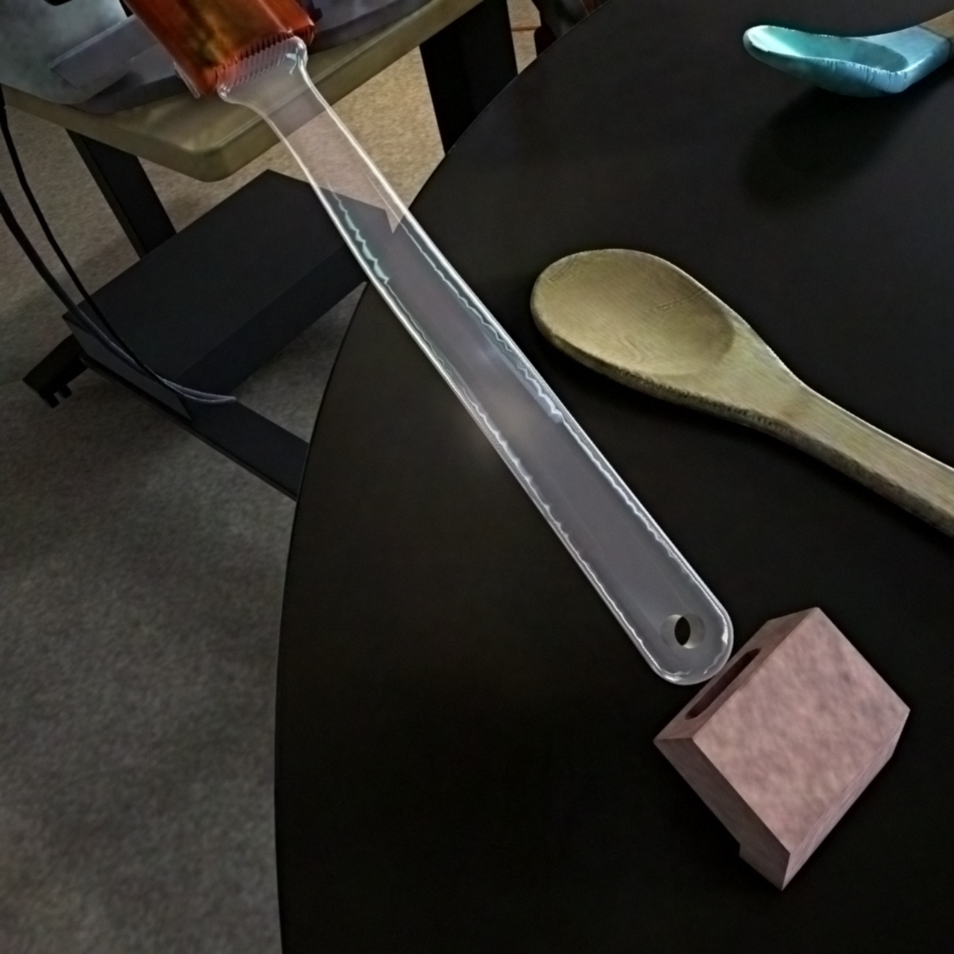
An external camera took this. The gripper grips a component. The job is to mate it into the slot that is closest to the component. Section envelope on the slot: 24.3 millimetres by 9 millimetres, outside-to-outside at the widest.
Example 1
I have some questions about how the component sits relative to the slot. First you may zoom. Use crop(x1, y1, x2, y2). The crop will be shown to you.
crop(440, 320, 880, 760)
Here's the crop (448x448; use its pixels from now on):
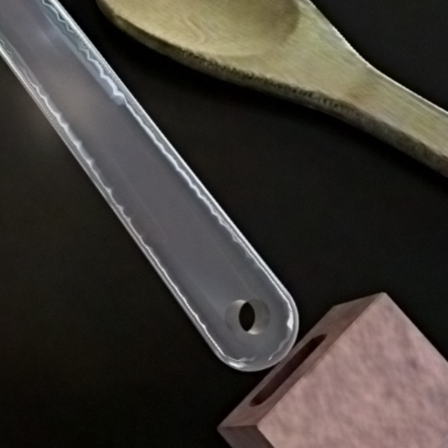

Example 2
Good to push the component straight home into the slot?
Not yet. Swing the component's tail end 3.4 degrees to the left and 7.8 degrees away from the viewer, pivoting on its leading end. Twist it 3.2 degrees anticlockwise, as seen from its tail end. Then slide it straight in.
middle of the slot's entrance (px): (287, 369)
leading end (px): (279, 359)
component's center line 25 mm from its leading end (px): (211, 271)
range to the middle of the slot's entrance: 21.4 cm
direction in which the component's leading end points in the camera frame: [0.61, 0.79, 0.04]
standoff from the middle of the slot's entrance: 3 mm
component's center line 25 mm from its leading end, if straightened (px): (204, 273)
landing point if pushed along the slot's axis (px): (288, 369)
